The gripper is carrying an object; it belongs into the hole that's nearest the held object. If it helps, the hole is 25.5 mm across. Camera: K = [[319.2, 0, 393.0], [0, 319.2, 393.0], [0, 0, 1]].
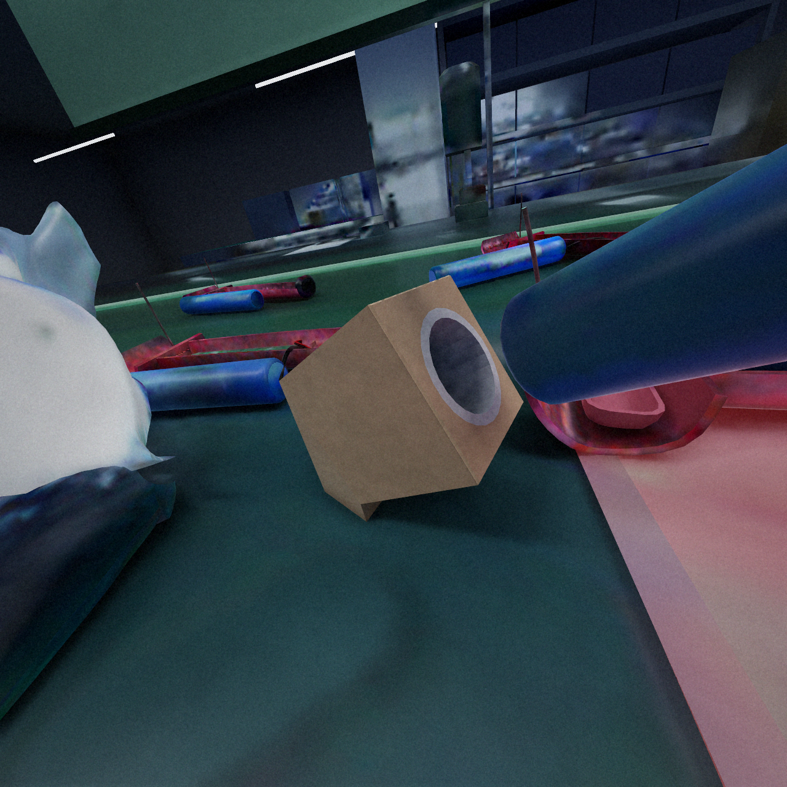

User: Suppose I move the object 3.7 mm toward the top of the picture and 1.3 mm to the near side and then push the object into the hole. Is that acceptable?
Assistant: No. Tilt the object's tail end 3.3 deg toward the top of the picture and 13.8 deg to the far side, pivoting on its leading end. Then make that move, and guide it straight in.
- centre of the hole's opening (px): (464, 364)
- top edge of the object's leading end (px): (513, 299)
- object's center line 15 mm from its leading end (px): (609, 323)
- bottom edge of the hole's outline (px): (487, 411)
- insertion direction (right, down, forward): [-0.66, 0.33, 0.68]
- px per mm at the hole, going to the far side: 2.0
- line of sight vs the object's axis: 58.3 deg
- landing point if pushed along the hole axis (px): (473, 376)
